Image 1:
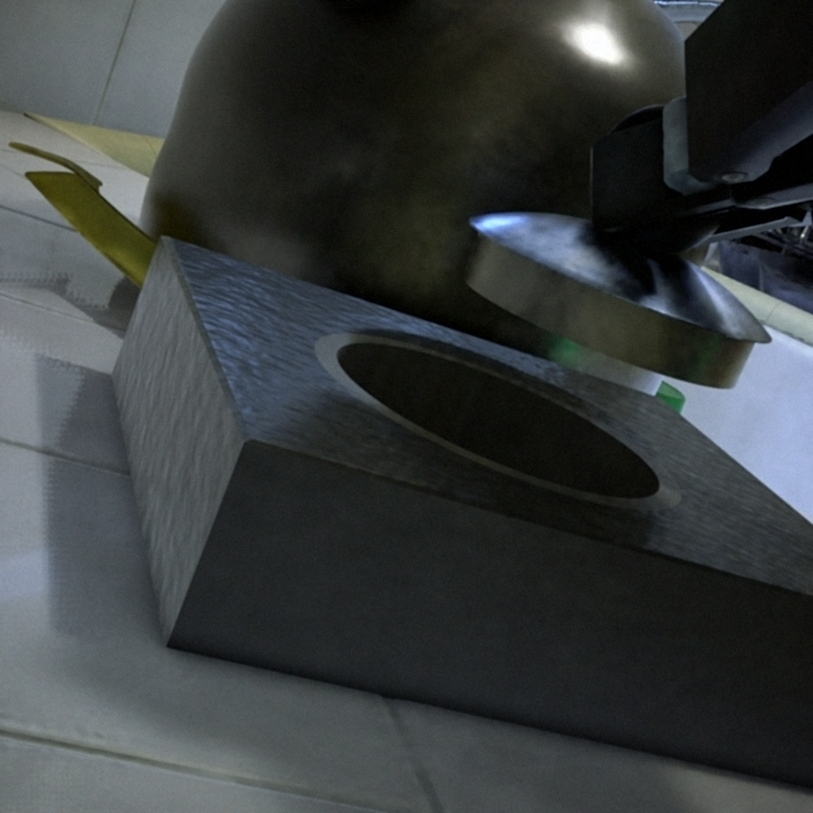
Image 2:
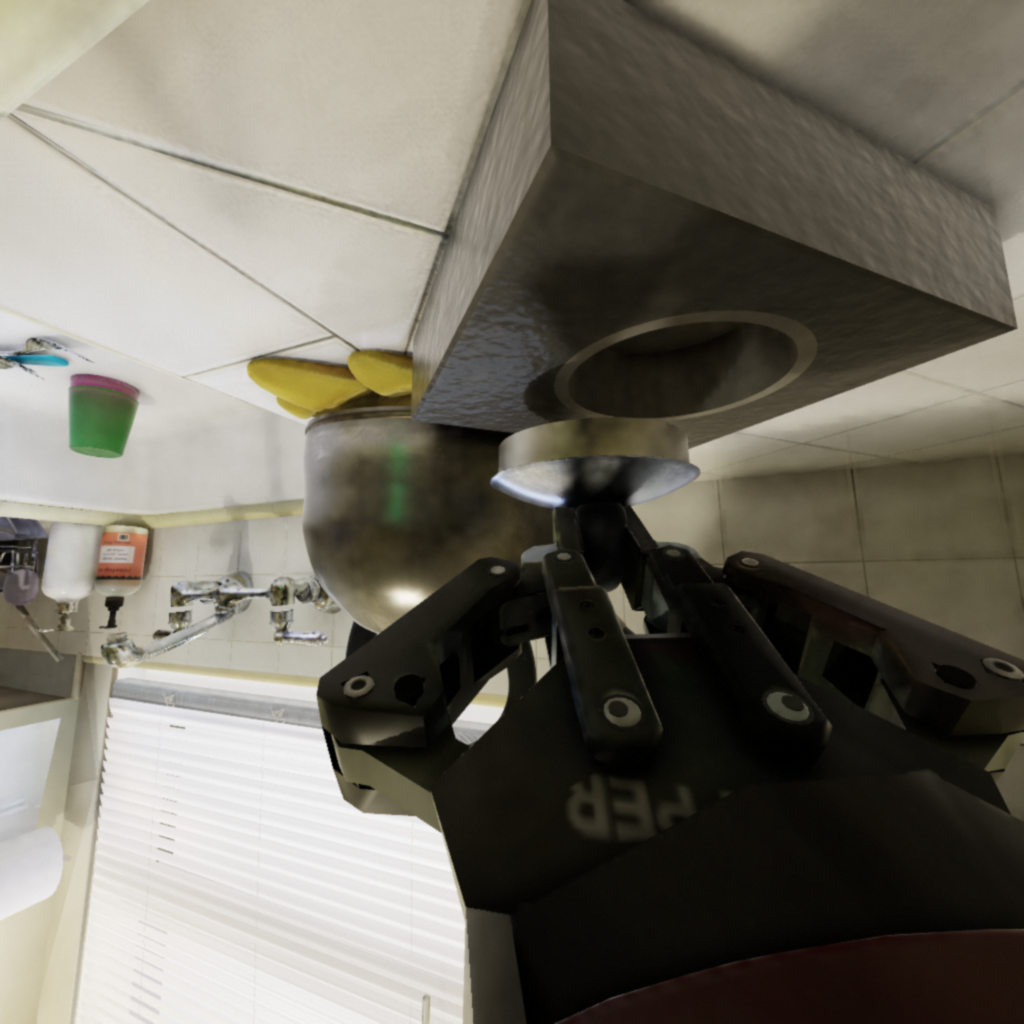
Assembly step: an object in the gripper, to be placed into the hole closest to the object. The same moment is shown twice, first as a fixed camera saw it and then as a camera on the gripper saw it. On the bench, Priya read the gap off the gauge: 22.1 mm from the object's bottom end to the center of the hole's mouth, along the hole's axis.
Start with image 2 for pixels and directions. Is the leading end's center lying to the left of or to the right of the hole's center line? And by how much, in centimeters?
3.1 cm left

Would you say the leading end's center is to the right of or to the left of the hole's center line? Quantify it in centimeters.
3.1 cm left

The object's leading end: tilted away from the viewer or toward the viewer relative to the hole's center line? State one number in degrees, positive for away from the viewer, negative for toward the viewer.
-1

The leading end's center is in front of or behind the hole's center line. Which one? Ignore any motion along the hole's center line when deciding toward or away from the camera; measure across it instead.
behind

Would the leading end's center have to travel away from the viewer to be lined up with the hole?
no
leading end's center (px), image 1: (598, 328)
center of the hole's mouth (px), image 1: (498, 415)
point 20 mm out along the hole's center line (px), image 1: (534, 332)
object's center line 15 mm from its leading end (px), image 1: (623, 268)
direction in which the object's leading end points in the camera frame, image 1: [-0.35, 0.91, 0.23]
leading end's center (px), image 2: (589, 448)
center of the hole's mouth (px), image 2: (673, 381)
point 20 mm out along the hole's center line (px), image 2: (677, 434)
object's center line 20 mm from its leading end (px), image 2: (591, 501)
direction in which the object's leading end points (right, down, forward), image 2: [-0.01, -0.99, 0.13]
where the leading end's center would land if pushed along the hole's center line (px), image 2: (588, 391)
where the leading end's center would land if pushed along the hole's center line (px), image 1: (561, 413)

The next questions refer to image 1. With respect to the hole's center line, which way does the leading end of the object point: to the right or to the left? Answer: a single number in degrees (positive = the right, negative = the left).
1
